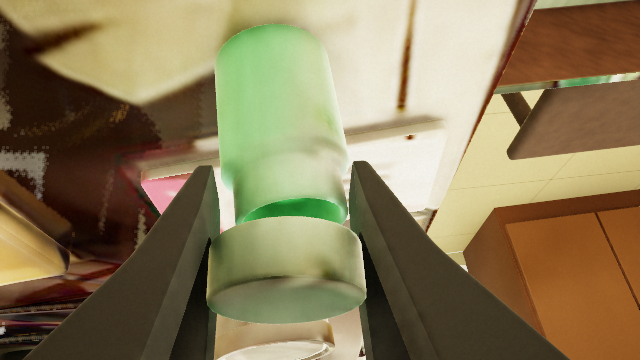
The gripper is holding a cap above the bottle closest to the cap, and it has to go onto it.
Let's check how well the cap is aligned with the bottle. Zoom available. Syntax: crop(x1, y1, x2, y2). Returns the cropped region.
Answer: crop(120, 70, 410, 360)
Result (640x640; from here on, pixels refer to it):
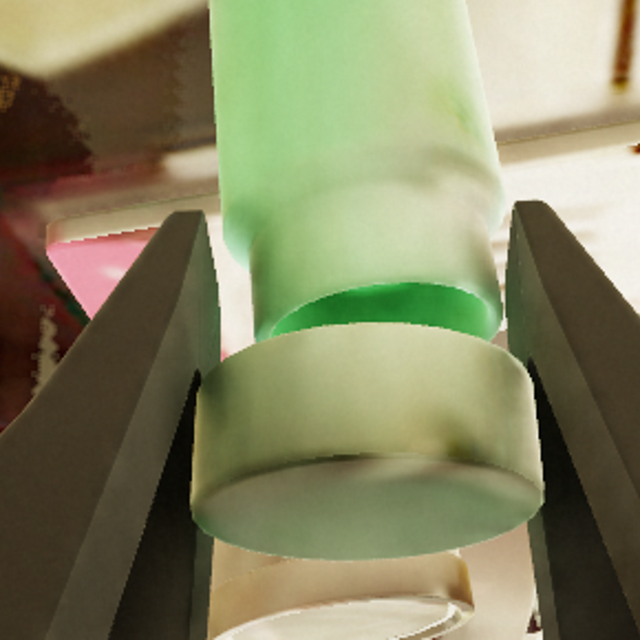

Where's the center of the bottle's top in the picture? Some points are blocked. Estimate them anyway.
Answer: (381, 337)

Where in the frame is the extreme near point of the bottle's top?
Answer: (375, 278)

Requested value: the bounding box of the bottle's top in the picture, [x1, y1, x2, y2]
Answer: [254, 277, 504, 388]

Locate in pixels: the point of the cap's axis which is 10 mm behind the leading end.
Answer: (369, 504)

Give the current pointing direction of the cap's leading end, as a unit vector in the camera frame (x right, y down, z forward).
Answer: [-0.06, -0.86, 0.51]

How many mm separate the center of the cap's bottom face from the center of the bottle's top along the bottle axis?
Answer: 9.0 mm

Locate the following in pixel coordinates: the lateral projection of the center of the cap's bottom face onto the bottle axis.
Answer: (392, 422)

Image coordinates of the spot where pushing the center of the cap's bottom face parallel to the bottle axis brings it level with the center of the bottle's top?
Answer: (355, 305)

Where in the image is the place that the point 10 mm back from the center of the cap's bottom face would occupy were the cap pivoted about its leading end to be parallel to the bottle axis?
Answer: (379, 504)

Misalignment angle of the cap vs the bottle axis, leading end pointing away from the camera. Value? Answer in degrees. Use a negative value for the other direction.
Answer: 1.1

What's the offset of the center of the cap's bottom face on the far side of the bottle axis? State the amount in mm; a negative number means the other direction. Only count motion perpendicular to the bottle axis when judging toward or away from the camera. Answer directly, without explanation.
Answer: -7.9

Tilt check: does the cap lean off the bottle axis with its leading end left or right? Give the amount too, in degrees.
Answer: 4.9° right
